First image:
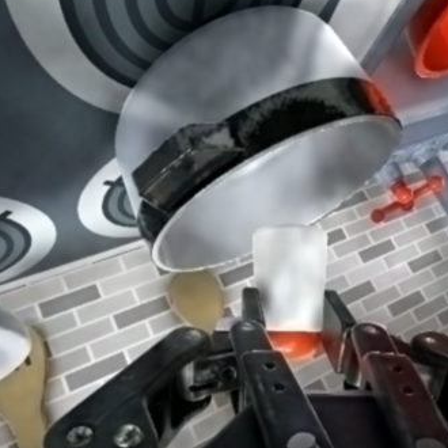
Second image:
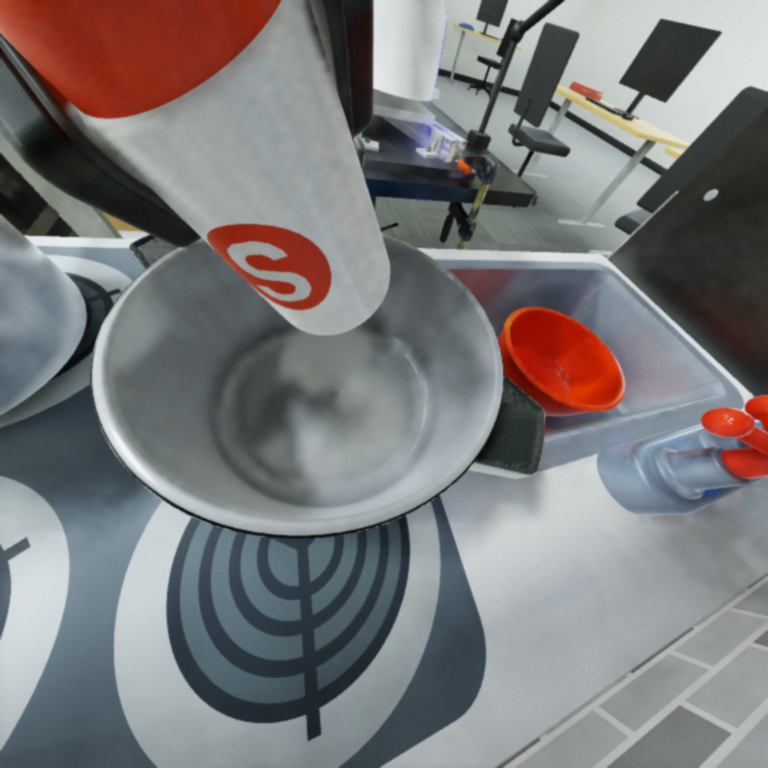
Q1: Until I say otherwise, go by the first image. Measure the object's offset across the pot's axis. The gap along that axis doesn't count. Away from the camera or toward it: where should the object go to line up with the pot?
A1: Away from it

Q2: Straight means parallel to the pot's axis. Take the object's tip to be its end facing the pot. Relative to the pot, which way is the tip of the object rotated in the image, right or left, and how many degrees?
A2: Right, 26.6 degrees

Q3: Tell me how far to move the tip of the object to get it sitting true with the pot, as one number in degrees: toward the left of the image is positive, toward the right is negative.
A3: 26.6°

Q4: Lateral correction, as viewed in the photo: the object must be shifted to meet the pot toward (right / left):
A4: Left

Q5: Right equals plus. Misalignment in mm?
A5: 1.3 mm
